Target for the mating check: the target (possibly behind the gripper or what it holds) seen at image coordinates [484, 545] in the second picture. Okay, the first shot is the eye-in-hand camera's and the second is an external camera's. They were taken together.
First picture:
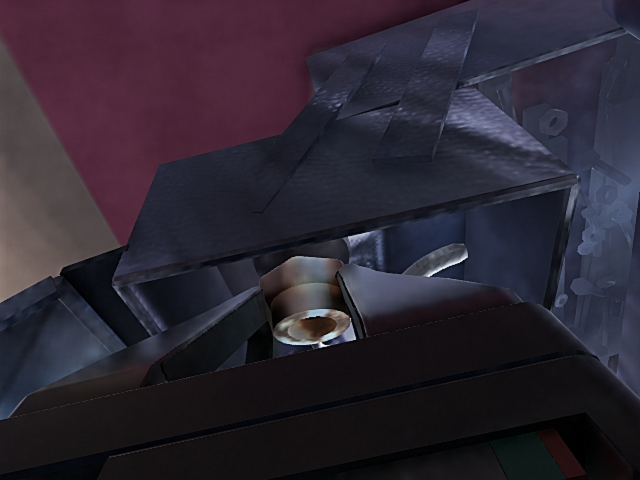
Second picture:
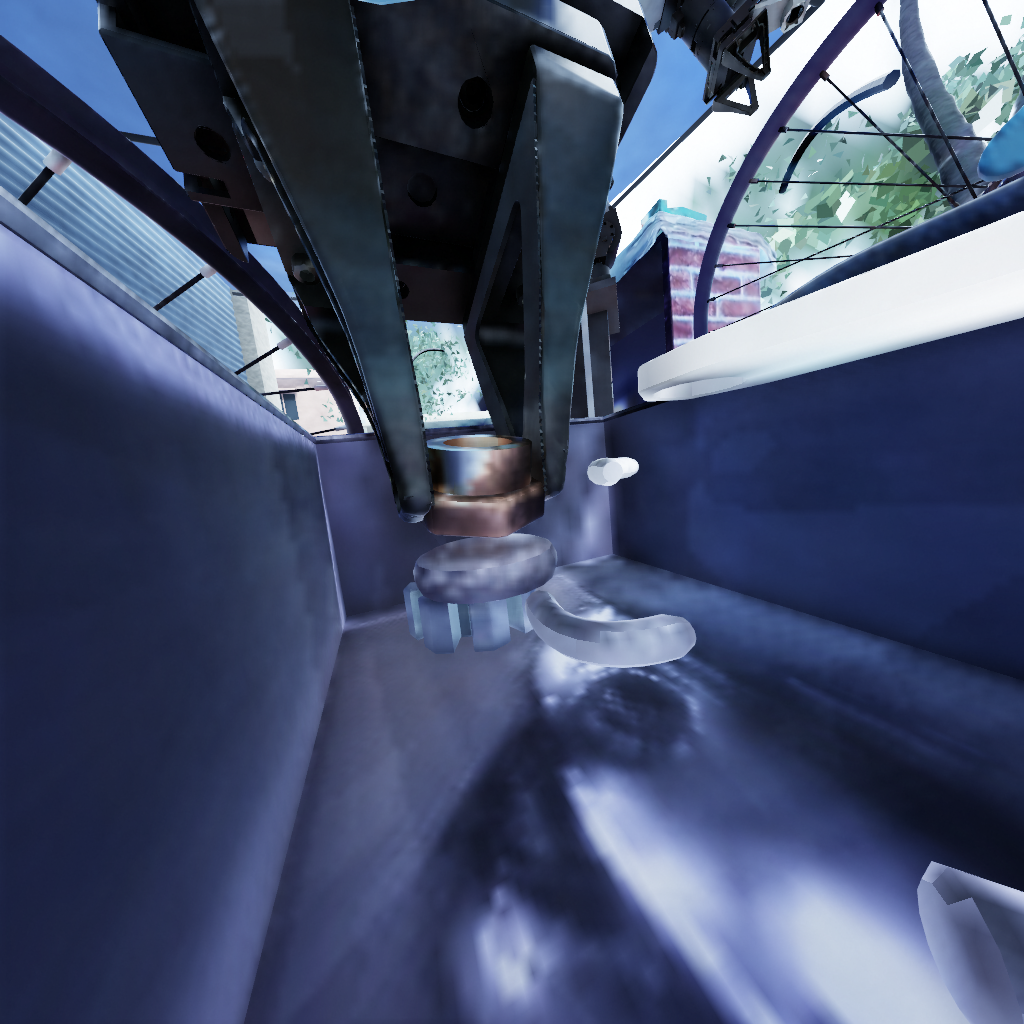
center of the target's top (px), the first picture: [303, 263]
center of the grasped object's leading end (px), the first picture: [304, 279]
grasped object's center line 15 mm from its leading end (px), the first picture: [311, 325]
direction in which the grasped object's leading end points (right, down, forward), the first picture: [-0.16, -0.79, 0.59]
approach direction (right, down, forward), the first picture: [-0.10, -0.62, 0.78]
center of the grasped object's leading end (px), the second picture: [481, 514]
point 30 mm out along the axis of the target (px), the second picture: [468, 409]
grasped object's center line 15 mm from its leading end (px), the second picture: [478, 446]
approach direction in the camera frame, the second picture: [0.11, 0.99, 0.12]
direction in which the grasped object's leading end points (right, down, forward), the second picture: [0.00, 0.93, 0.36]
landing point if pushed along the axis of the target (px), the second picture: [484, 545]
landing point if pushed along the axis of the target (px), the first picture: [302, 264]

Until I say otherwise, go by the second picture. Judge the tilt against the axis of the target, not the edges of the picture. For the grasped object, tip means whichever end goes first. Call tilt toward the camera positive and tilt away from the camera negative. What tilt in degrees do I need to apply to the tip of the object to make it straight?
+14°

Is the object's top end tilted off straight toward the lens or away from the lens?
Toward the lens, 14 degrees.

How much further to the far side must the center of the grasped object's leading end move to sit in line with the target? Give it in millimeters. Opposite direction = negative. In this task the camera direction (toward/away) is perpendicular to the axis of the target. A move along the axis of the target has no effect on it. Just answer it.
0.4

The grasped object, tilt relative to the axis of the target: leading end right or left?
left

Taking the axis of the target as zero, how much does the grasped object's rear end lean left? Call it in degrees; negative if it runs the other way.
-4
